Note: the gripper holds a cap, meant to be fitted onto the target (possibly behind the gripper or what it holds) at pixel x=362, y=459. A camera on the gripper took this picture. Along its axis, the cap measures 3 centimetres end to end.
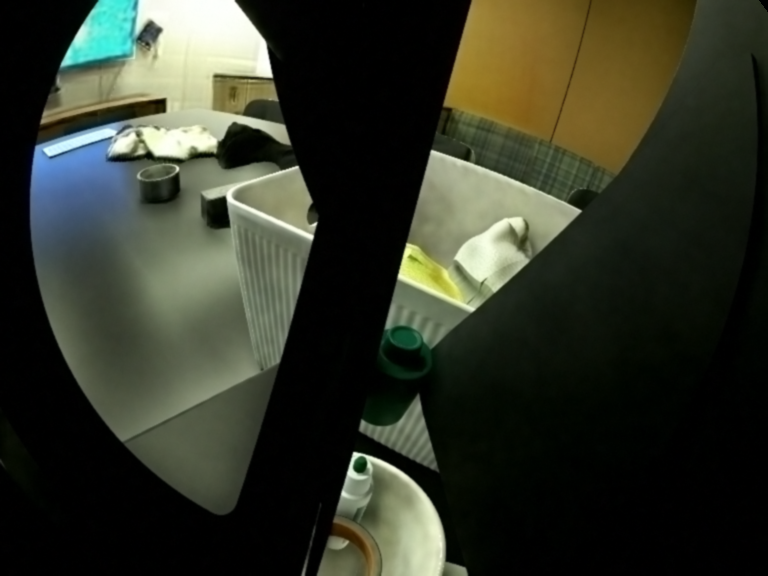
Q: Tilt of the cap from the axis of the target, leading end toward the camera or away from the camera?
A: toward
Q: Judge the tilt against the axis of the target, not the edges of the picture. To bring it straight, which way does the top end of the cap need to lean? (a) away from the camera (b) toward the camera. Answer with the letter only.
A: b
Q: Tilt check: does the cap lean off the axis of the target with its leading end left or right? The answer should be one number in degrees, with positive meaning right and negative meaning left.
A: -1
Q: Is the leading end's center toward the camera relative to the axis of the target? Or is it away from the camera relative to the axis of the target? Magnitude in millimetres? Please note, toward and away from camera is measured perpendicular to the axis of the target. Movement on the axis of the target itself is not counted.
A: away, 6.0 mm
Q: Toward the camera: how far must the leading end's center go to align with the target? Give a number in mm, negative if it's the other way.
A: 6.0
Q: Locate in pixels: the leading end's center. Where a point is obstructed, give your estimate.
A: (378, 404)
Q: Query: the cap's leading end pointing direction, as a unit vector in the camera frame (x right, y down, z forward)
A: [-0.23, 0.82, 0.53]
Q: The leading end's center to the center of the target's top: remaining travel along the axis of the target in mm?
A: 30.1 mm
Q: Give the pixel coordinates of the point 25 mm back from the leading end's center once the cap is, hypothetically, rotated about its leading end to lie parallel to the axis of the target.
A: (397, 352)
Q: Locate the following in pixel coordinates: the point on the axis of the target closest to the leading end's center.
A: (377, 421)
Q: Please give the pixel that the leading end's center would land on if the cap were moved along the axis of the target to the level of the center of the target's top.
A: (363, 445)
